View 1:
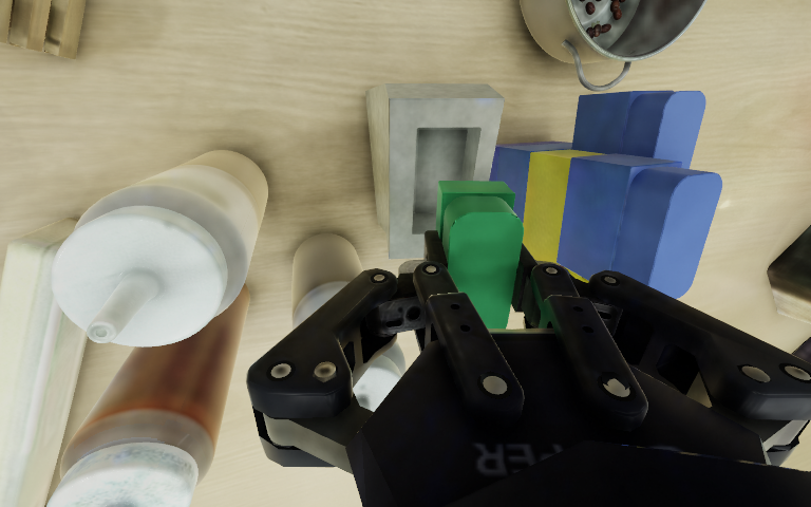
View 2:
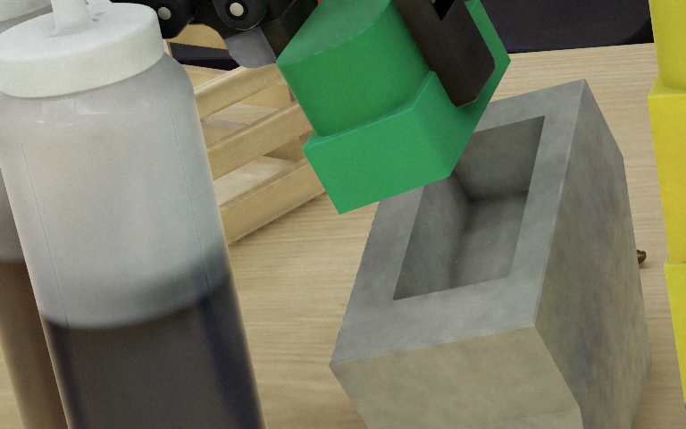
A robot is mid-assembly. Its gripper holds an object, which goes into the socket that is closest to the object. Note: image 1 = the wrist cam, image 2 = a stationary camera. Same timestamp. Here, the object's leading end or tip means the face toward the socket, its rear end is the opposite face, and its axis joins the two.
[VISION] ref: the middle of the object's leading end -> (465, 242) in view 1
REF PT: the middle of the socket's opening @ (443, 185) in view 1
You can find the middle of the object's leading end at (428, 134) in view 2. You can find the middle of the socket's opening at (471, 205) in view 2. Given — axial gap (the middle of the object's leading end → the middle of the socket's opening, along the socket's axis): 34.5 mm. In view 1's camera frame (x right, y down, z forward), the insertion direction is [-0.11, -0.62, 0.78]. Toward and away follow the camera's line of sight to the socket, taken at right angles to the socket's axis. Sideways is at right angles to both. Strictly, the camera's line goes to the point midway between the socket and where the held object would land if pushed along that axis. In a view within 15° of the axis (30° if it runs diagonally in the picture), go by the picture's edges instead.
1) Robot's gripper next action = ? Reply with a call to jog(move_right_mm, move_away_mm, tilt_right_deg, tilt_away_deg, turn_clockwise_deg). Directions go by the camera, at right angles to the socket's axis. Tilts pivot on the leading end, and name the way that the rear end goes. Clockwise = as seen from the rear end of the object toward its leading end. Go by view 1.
jog(0.3, -15.0, 1, 13, 0)
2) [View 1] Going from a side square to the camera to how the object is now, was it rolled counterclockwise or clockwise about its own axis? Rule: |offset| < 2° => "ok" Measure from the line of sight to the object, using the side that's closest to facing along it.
Clockwise
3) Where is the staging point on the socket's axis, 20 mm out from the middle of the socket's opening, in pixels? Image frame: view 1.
(450, 204)
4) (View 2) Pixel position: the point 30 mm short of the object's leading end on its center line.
(371, 31)
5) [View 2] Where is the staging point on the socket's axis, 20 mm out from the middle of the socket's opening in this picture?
(439, 148)
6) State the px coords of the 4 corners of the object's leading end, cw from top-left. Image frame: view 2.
(409, 97), (512, 59), (449, 176), (337, 215)
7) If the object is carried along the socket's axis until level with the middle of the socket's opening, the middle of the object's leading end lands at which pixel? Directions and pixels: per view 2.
(483, 235)
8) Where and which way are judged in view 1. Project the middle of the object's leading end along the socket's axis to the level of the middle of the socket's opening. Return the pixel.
(451, 206)
